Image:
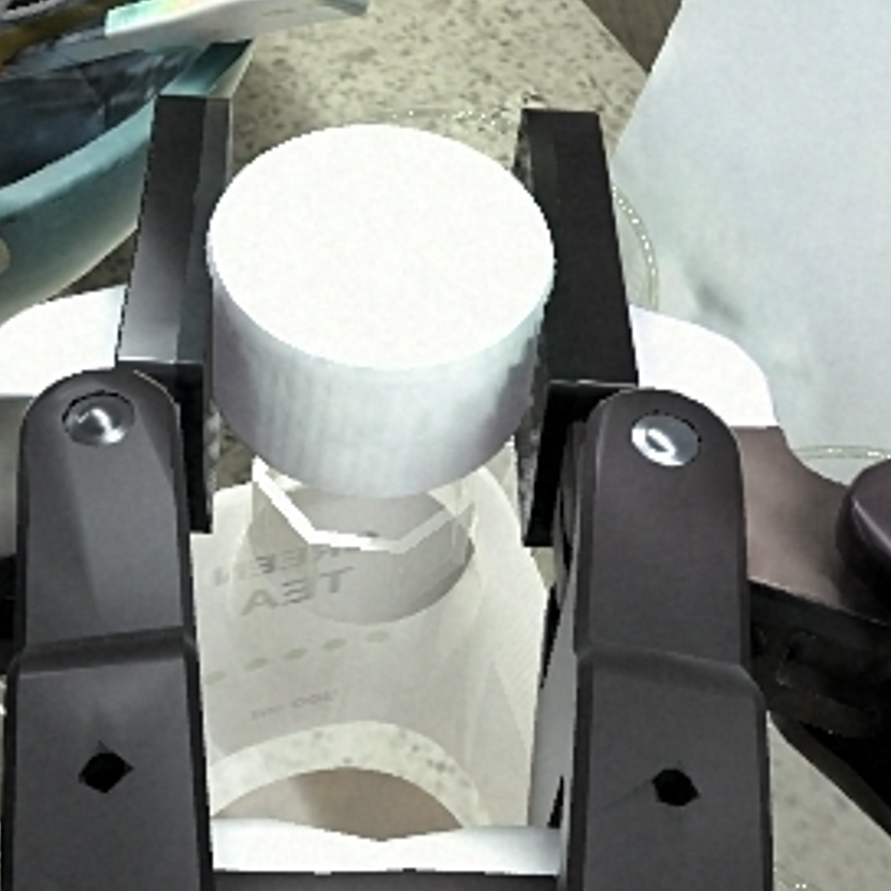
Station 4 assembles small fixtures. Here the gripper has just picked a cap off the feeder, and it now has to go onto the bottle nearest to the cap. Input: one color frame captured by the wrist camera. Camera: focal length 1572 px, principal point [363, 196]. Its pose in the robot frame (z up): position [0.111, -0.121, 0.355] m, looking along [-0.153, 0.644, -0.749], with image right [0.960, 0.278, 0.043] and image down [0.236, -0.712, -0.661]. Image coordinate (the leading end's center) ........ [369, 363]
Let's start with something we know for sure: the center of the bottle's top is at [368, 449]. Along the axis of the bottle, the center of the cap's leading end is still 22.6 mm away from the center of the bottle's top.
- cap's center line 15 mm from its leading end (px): [380, 251]
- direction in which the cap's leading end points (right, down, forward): [-0.06, 0.72, 0.69]
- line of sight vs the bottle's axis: 32.3°
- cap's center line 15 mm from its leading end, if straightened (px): [377, 262]
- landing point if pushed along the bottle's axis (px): [359, 490]

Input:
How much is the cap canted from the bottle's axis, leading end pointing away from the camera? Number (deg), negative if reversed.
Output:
-5.0

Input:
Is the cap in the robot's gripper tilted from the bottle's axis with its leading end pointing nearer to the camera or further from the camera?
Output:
nearer

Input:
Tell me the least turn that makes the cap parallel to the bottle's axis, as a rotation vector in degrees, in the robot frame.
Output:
[5, 0, 0]

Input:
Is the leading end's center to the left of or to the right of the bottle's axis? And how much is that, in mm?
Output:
left, 0.5 mm

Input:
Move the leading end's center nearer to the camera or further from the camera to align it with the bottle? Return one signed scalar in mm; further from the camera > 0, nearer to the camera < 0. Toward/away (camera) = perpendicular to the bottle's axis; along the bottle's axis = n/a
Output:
5.0

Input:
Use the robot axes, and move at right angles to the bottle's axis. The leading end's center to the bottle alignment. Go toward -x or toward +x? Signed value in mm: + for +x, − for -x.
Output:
-0.5

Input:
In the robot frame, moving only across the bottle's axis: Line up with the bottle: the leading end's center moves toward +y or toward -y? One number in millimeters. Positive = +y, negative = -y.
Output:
5.0

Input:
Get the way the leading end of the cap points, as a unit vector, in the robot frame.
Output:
[0.01, -0.09, -1.00]

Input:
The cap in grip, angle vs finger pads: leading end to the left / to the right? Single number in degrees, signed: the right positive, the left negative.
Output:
-0.4

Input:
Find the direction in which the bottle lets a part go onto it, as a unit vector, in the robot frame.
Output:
[0.00, 0.00, -1.00]
